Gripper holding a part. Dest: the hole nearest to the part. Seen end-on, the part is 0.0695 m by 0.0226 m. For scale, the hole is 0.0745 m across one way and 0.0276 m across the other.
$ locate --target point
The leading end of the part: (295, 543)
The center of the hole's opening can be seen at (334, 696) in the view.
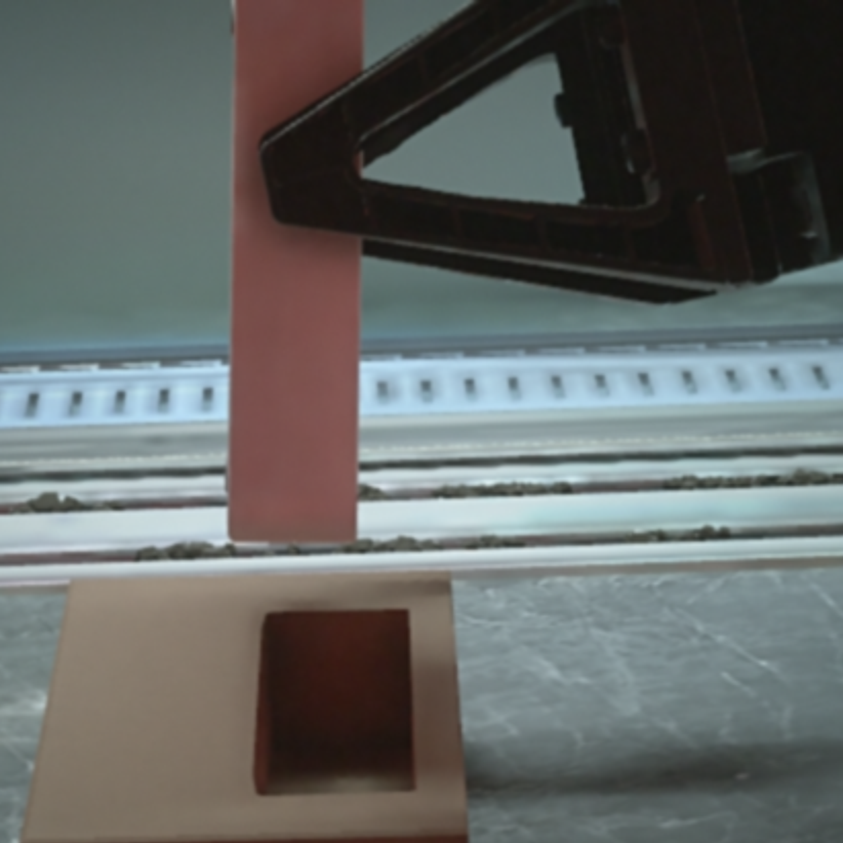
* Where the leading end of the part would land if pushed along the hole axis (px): (300, 666)
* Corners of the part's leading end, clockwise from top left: (227, 543), (239, 540), (356, 542), (357, 545)
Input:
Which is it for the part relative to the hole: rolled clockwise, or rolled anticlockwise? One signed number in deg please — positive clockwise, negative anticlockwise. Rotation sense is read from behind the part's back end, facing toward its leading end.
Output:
0
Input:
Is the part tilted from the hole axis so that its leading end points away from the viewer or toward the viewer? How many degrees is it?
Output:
Toward, 23 deg
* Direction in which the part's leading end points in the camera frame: [-0.01, 1.00, 0.00]
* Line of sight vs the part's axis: 90 deg
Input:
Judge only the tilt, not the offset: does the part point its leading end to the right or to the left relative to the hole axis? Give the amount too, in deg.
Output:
Left, 3 deg
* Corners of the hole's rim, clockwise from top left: (262, 612), (409, 608), (416, 792), (251, 796)
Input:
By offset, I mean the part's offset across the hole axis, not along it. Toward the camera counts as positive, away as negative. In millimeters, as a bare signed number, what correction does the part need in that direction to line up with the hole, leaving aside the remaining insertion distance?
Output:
13.3
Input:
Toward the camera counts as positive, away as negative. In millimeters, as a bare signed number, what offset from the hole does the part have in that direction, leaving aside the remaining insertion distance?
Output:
-13.3
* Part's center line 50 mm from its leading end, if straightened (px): (284, 277)
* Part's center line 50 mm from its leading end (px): (299, 263)
